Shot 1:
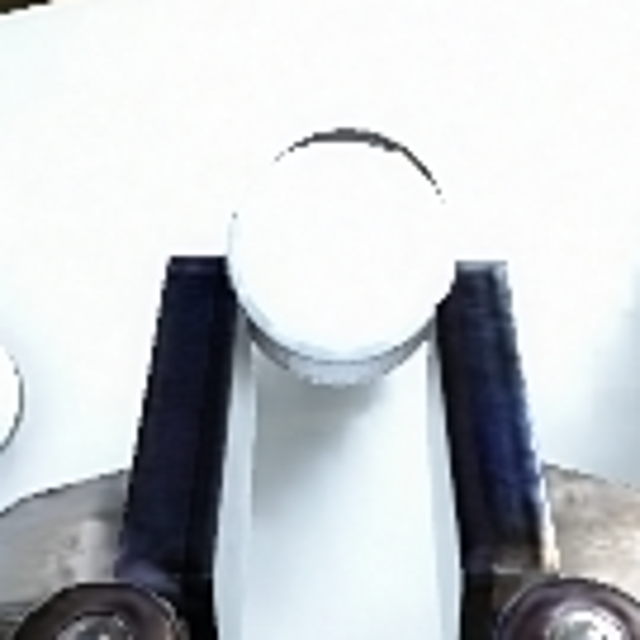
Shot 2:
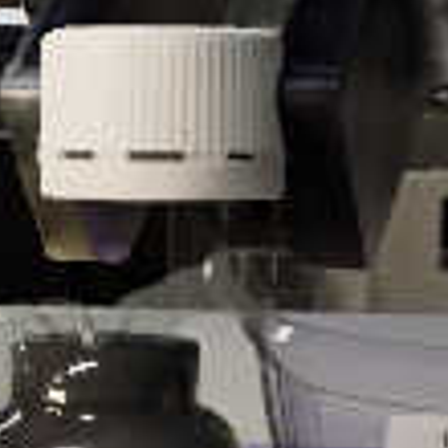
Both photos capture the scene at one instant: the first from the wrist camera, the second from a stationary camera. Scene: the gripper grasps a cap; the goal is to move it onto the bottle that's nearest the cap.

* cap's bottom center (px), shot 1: (338, 278)
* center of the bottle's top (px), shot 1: (348, 204)
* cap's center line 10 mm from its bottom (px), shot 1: (339, 257)
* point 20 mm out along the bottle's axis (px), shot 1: (350, 153)
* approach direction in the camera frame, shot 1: [0.00, 0.26, 0.97]
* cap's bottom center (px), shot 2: (162, 195)
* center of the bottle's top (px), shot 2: (105, 341)
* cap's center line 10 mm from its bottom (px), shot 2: (162, 78)
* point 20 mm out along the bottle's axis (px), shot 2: (105, 99)
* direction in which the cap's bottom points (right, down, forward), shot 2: [0.00, 0.97, 0.22]
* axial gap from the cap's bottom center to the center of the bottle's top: 12 mm
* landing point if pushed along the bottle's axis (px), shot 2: (161, 329)
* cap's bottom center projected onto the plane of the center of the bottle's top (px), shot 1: (338, 298)
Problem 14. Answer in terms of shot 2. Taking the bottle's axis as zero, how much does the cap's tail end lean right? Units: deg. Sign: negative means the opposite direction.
0
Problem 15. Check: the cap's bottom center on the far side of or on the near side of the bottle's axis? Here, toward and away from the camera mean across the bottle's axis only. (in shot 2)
far side
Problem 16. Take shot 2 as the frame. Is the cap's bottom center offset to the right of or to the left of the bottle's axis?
right
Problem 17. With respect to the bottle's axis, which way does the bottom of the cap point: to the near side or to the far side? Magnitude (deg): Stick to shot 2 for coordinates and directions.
0 deg
